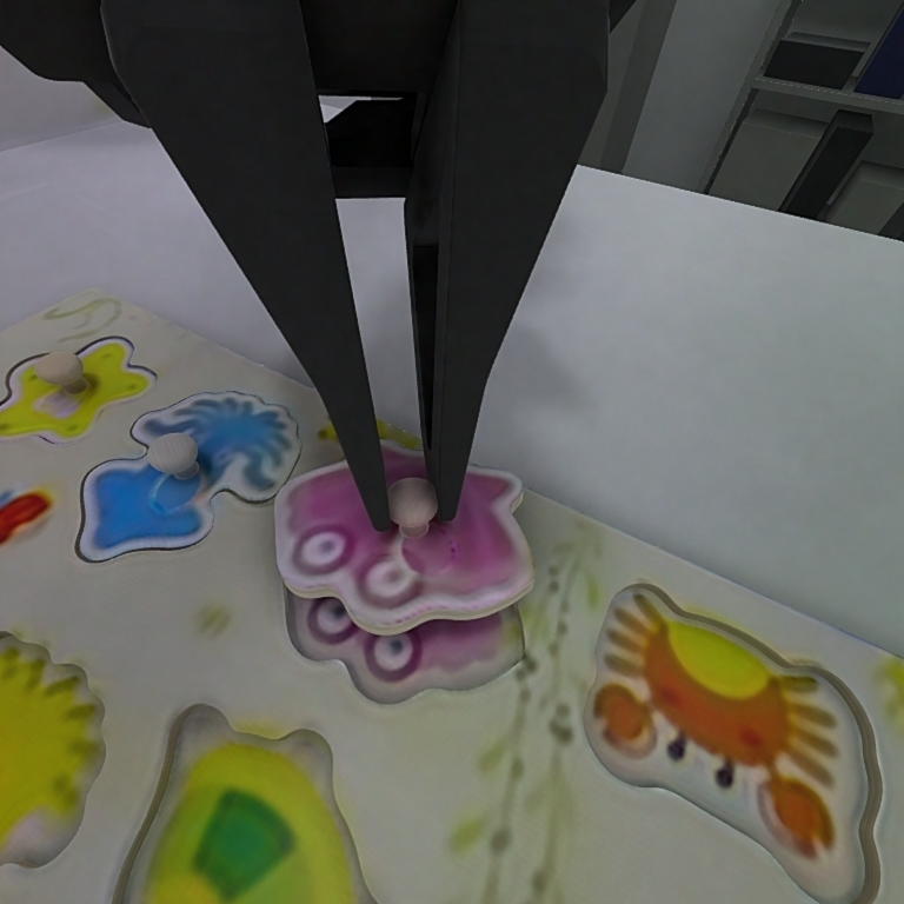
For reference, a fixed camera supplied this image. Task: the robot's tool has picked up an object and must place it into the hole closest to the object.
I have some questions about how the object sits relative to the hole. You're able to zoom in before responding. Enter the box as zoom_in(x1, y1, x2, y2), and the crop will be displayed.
zoom_in(230, 340, 720, 830)
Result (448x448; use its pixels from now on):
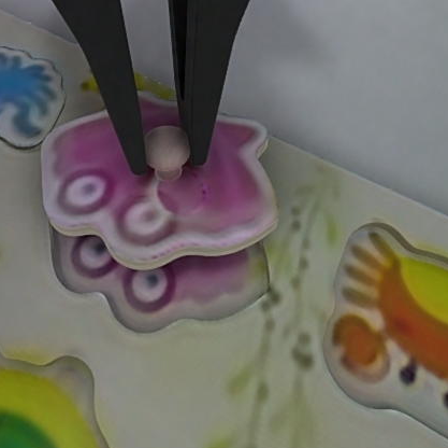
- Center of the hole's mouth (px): (158, 219)
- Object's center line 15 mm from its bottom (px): (154, 129)
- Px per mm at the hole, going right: 3.6
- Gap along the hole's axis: 13.3 mm
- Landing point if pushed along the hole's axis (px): (161, 192)
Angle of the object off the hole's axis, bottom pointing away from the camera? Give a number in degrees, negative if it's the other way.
-13
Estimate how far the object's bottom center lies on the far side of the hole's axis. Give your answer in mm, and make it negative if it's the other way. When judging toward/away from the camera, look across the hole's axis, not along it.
8.0
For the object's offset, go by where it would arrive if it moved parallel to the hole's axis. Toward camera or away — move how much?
8.0 mm toward the camera.
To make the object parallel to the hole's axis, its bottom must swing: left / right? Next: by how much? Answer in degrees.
Left, 1°
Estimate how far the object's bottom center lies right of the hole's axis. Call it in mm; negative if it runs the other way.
1.5
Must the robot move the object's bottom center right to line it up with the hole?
No
